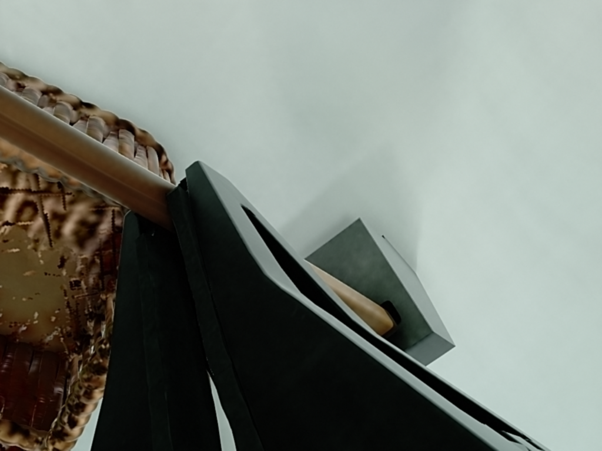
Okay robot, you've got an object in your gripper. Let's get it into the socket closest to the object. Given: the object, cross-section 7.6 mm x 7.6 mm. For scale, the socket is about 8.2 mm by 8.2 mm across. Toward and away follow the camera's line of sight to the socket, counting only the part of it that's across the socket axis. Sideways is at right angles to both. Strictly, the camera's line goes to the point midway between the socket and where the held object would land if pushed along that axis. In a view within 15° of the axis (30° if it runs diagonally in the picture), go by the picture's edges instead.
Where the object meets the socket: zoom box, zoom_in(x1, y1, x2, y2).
zoom_in(330, 270, 430, 370)
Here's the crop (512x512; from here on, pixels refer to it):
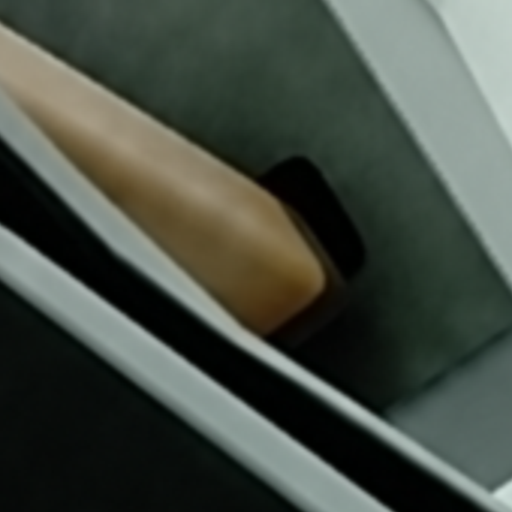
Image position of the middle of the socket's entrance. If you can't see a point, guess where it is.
(282, 242)
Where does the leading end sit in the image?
(275, 289)
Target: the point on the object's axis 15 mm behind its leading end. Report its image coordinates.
(183, 237)
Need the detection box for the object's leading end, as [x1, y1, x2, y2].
[189, 198, 364, 381]
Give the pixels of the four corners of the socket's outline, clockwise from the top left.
(191, 225), (303, 146), (374, 259), (259, 339)
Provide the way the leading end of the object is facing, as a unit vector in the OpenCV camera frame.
[0.43, 0.31, 0.85]
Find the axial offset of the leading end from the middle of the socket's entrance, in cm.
0.3 cm
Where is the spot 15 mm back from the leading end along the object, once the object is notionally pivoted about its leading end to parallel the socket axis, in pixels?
(178, 234)
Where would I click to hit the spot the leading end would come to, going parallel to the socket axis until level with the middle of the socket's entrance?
(296, 301)
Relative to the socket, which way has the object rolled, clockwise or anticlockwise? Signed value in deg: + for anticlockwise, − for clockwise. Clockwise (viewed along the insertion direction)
2
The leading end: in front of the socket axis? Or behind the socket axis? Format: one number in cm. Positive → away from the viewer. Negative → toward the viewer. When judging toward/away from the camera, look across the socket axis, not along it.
-0.3
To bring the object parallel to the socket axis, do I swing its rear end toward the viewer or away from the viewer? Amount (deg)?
away, 1°
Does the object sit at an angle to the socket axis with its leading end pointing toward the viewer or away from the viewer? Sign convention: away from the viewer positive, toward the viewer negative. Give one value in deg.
1
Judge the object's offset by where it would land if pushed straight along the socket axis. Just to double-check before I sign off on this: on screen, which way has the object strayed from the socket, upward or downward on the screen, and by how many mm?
Downward, 3 mm
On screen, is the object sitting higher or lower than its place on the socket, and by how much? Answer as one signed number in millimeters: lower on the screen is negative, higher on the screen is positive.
-3 mm
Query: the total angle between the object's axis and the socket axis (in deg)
1°
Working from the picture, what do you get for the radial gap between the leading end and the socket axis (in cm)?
0.4 cm
